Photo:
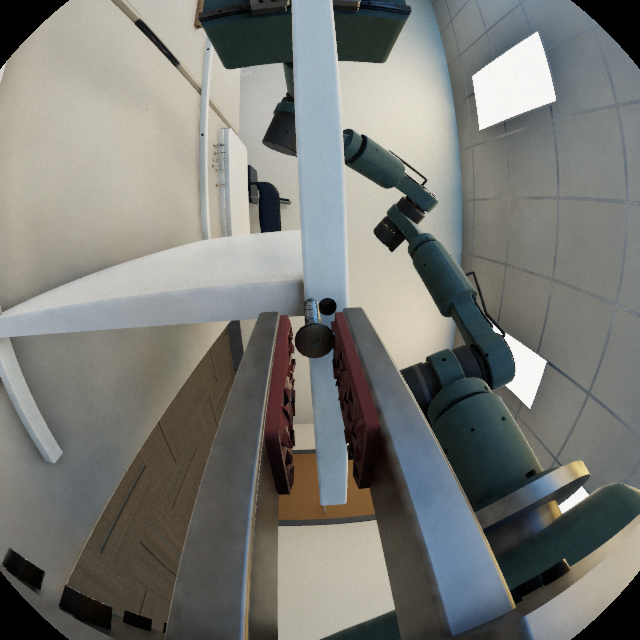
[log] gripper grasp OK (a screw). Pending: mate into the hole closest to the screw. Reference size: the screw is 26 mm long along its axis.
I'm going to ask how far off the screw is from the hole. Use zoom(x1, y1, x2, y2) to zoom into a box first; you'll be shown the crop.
zoom(260, 250, 360, 350)
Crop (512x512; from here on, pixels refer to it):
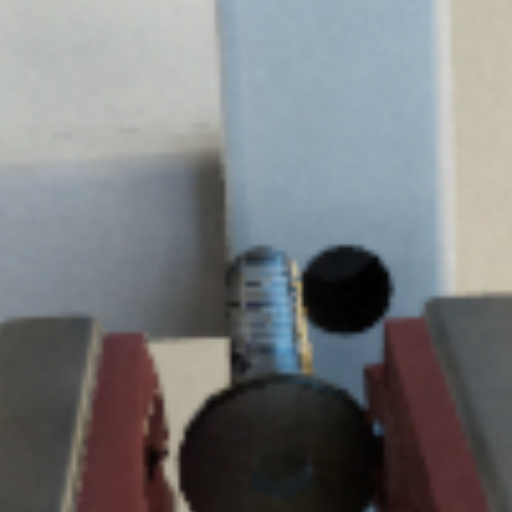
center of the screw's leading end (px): [261, 277]
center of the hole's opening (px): [345, 290]
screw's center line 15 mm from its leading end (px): [271, 376]
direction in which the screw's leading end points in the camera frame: [-0.06, -0.42, 0.90]
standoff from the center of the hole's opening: 0.16 cm
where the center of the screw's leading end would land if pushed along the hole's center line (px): [261, 270]
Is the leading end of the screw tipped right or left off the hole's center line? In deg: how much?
1° left
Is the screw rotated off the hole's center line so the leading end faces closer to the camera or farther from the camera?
closer
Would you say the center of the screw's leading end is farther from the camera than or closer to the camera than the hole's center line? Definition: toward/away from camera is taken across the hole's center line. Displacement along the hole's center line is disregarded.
closer
